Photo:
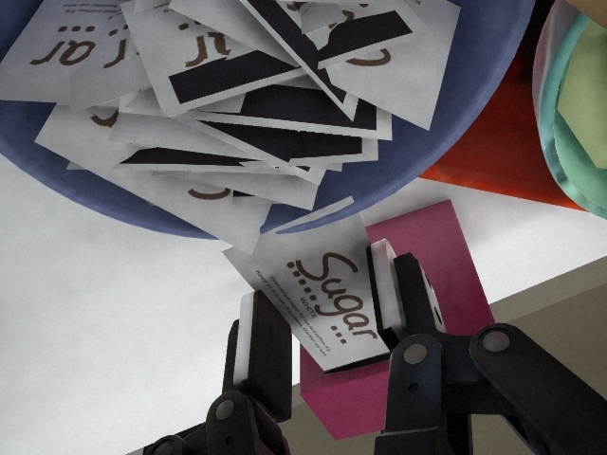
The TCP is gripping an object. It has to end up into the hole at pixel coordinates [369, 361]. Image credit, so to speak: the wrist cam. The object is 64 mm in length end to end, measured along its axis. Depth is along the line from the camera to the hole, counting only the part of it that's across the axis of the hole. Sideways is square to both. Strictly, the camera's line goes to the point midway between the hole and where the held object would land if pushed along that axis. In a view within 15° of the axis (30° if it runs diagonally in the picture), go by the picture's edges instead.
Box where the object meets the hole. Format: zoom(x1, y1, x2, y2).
zoom(210, 145, 520, 455)
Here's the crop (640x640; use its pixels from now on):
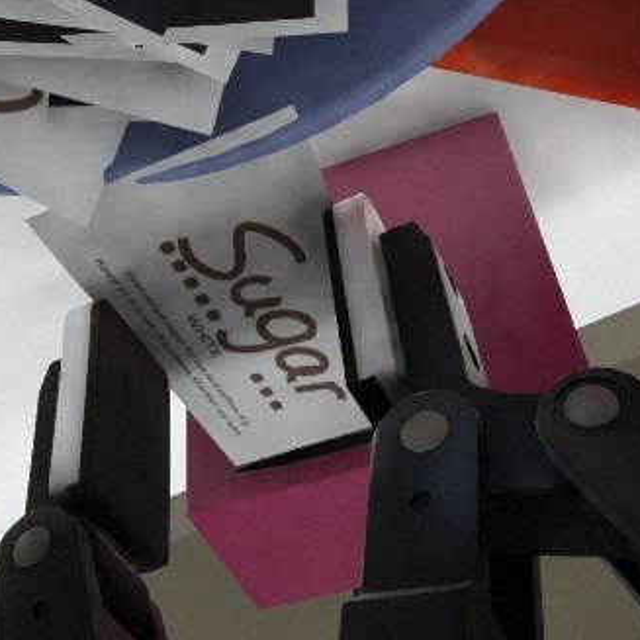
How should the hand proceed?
Tilt the object's rear end 4 degrees closer to the camera, pivoting on its leading end. Move the object 6.8 mm farther from the camera. Then guide it straight in.
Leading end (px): (324, 439)
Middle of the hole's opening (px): (329, 446)
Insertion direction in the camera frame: [0.40, 0.70, 0.59]
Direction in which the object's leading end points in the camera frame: [0.44, 0.73, 0.53]
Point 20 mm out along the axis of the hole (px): (290, 381)
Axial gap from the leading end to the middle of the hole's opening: 10.8 mm
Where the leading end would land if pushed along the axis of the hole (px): (345, 474)
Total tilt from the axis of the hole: 4 degrees
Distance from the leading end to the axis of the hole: 6.8 mm
